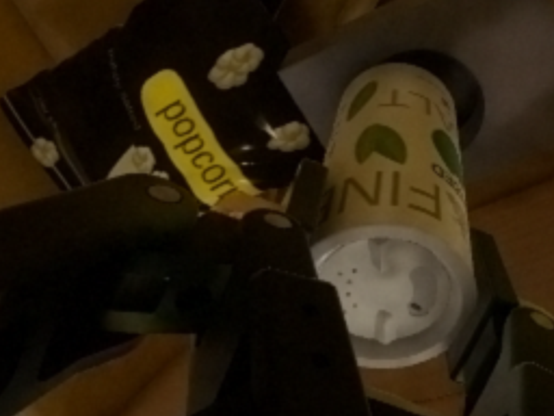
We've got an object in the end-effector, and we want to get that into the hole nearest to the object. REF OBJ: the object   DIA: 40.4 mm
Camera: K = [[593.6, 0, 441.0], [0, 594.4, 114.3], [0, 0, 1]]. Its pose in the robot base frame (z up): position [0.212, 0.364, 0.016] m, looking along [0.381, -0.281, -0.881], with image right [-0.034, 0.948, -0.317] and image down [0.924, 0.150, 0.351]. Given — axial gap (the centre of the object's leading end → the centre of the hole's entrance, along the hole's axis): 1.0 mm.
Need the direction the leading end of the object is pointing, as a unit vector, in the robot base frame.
[-0.06, -0.35, -0.94]

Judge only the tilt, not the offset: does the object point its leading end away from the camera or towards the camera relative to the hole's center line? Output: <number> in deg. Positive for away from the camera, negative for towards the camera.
-1

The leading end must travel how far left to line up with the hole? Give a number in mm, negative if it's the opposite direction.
-8.2

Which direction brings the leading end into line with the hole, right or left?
right

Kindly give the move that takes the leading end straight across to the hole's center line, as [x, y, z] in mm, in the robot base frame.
[-1.3, 7.6, -2.9]

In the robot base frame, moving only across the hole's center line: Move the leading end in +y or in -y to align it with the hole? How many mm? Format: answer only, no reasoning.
+y, 7.6 mm

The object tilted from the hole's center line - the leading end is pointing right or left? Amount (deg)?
right, 1°

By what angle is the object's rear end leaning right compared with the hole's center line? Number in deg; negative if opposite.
-1

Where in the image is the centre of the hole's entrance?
(420, 110)

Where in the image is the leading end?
(397, 114)

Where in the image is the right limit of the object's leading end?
(454, 115)

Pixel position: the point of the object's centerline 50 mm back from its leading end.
(391, 194)

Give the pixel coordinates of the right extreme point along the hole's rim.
(484, 110)

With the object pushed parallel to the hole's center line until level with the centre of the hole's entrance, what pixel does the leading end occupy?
(397, 113)
